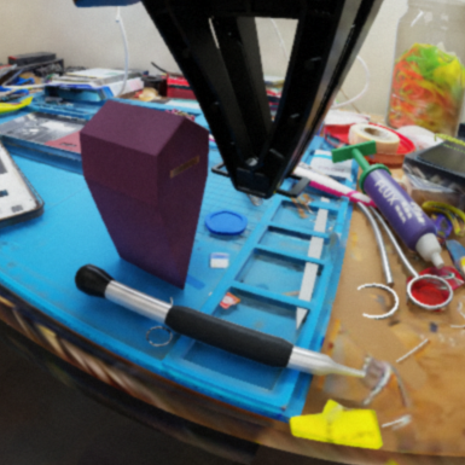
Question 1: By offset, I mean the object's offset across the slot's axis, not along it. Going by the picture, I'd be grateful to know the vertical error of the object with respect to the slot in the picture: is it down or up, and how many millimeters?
Up, 4 mm
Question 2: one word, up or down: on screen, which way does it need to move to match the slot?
down
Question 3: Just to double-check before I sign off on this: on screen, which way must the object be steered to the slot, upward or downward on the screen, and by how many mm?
Downward, 4 mm
